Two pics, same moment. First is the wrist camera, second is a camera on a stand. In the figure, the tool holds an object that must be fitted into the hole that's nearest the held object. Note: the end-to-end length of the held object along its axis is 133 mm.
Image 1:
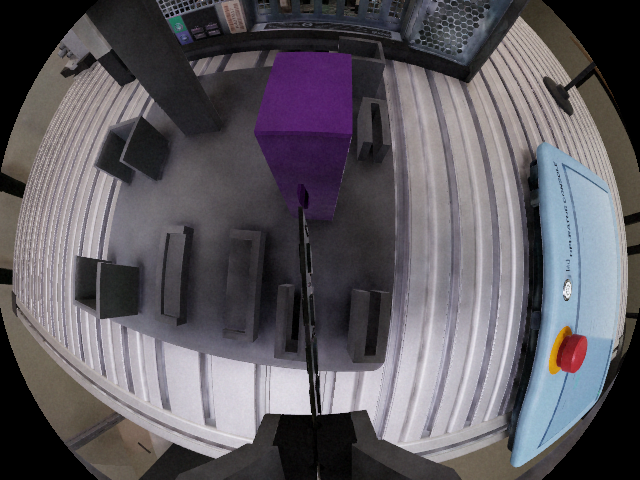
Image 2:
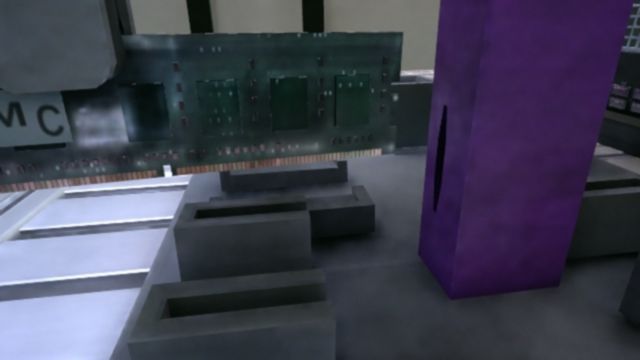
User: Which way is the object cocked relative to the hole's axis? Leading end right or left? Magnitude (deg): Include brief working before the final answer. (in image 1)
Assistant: Leading end at (304, 220)
50 mm back along its center line: (315, 377)
If it were straight, that would be at (294, 375)
The difference has a component of 21.1 px right
At about 3.15 px/mm, that's 21.1 / 3.15 = 6.7 mm
Its tail end leans asin(6.7 / 50) = 8° that way, so its leading end points left
Answer: Left, 8 deg
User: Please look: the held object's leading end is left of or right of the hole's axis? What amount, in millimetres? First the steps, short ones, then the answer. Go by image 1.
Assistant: Leading end at (304, 220), hole at (303, 198)
Gap along the axis ≈ 13.9 mm
Pushed straight in, it lands at (307, 180)
Its miss has a component of 2.5 px right
Scale that way ≈ 2.71 px/mm
Offset = 2.5 / 2.71 = 0.9 mm
Answer: Right, 0.9 mm
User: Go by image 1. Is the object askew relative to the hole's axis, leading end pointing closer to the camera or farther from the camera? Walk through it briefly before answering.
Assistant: If it were straight, the object would be seen about 77° from end-on
It's seen about 75° from end-on
Its tail end leans 77 - 75 = 2° closer to the camera, so its leading end points farther from the camera
Answer: Farther
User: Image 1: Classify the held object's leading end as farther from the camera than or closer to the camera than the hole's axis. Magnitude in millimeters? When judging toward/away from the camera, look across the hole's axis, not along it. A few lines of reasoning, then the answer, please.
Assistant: Image 1: leading end at (304, 220), hole at (303, 198)
Image 2: leading end at (397, 95), hole at (439, 161)
Let g be the gap along the axis, d the offset away from image 1's camera, and s the offset to the right in image 1
s ≈ 0.9 mm
In image 1 it looks 7.0 mm out along the axis: 0.95 g + 0.32 d = 7.0
In image 2 it looks -16.6 mm across the axis (down is positive): 0.9 d + 0.44 s = -16.6
Solving: g = 13.7 mm, d = -18.9 mm
Answer: Closer, 18.9 mm
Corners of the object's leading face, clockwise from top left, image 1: (298, 206), (302, 206), (308, 230), (305, 230)
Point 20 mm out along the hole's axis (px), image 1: (299, 246)
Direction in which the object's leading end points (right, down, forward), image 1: [-0.07, -0.98, 0.17]
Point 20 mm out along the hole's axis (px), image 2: (368, 166)
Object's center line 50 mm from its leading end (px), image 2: (180, 109)
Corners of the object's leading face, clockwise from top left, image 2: (401, 31), (403, 31), (395, 153), (392, 152)
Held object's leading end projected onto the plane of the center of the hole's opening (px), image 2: (451, 93)
